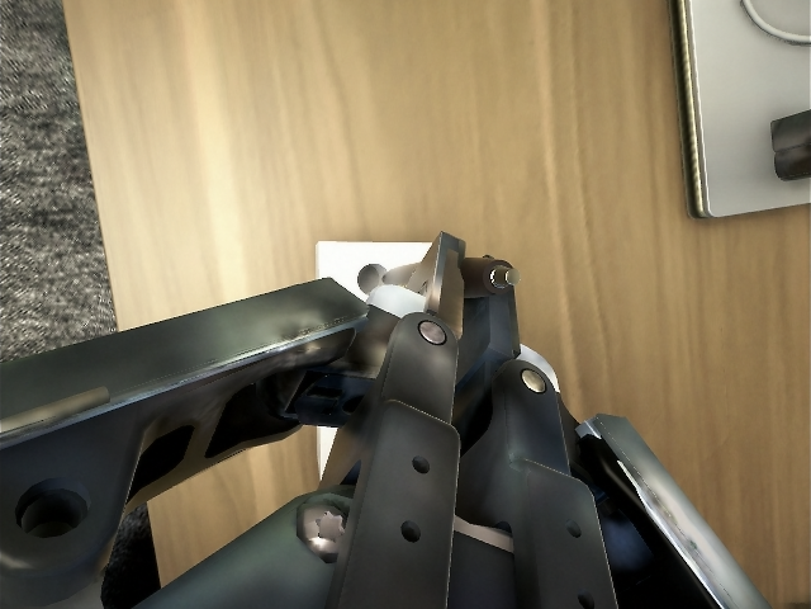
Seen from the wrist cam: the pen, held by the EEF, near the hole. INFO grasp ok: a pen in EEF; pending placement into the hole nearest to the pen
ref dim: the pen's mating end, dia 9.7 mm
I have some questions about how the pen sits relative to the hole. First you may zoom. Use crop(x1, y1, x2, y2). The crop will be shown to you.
crop(330, 220, 460, 350)
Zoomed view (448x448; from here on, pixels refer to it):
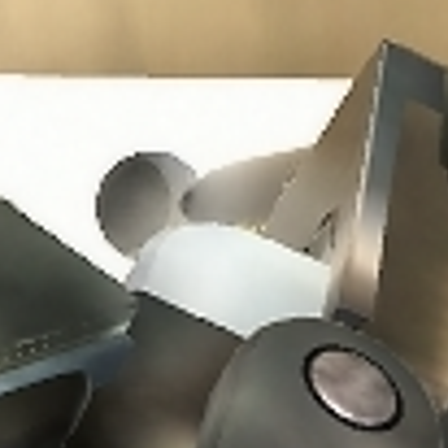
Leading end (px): (200, 204)
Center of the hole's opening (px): (151, 207)
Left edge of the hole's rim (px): (94, 207)
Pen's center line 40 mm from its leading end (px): (264, 203)
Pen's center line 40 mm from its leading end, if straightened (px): (263, 213)

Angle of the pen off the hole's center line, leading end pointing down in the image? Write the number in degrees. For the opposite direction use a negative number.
1
